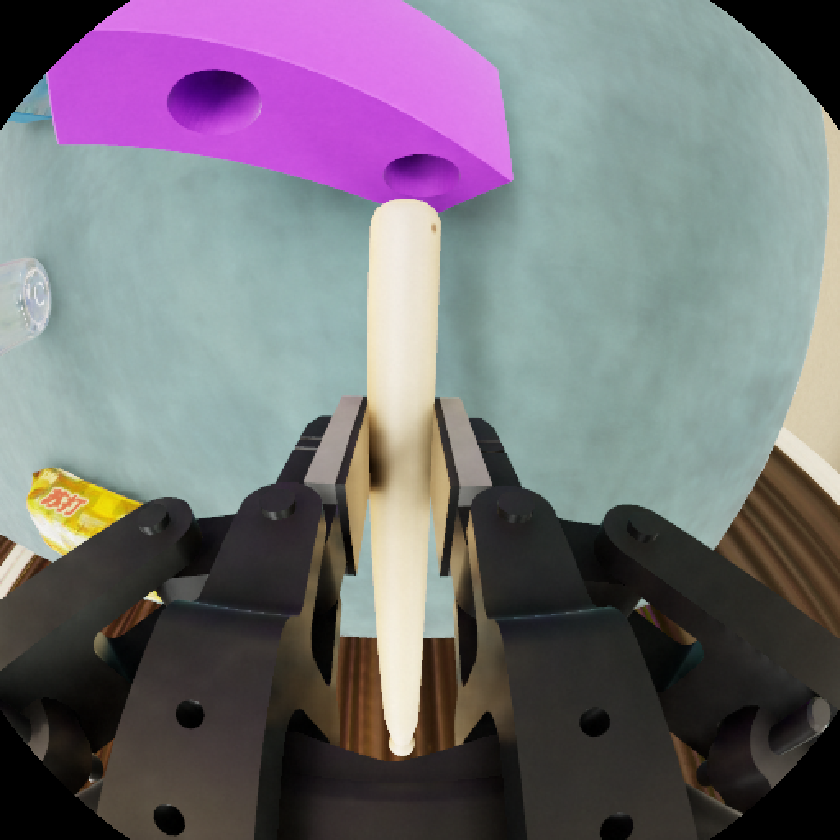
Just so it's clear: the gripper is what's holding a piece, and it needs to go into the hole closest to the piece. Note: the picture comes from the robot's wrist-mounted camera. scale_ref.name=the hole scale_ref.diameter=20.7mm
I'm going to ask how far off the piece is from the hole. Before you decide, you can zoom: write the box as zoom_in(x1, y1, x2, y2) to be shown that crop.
zoom_in(140, 0, 600, 460)
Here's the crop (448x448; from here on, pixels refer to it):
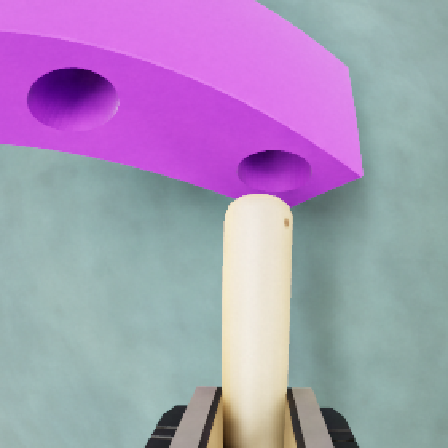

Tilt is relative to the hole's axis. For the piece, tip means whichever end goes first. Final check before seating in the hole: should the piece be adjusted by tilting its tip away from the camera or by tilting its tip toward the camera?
It should be adjusted by tilting its tip 12.2° away from the camera.

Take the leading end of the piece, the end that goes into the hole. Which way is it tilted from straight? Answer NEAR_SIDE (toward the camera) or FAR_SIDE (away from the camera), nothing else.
NEAR_SIDE

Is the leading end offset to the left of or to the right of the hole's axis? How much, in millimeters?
3.6 mm left

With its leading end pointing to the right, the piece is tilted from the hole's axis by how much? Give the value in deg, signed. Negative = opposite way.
0.4

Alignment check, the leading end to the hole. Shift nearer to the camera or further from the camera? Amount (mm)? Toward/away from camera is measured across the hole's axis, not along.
10.3 mm further

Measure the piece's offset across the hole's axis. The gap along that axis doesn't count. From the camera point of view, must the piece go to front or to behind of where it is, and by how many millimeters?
To behind, 10.3 mm
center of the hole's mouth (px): (274, 172)
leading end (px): (259, 197)
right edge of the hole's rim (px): (312, 174)
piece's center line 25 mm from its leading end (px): (256, 301)
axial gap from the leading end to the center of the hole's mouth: 15.0 mm
